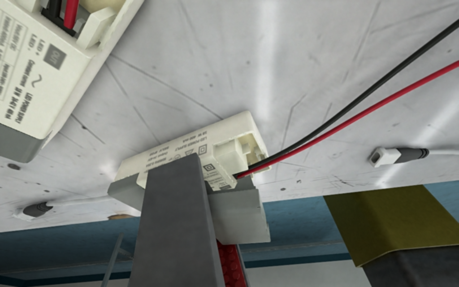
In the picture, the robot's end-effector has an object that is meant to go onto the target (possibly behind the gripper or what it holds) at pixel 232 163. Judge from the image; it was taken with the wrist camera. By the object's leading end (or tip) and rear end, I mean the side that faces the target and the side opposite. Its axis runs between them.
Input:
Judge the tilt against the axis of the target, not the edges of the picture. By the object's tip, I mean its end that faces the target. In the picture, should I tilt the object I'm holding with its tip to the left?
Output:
Yes
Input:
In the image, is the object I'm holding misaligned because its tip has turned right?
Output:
Yes
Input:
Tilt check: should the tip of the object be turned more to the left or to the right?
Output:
left
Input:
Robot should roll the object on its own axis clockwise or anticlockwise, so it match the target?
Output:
anticlockwise
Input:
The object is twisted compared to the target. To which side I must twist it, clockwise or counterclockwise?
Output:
Counterclockwise
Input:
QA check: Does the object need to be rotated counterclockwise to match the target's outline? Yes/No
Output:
Yes
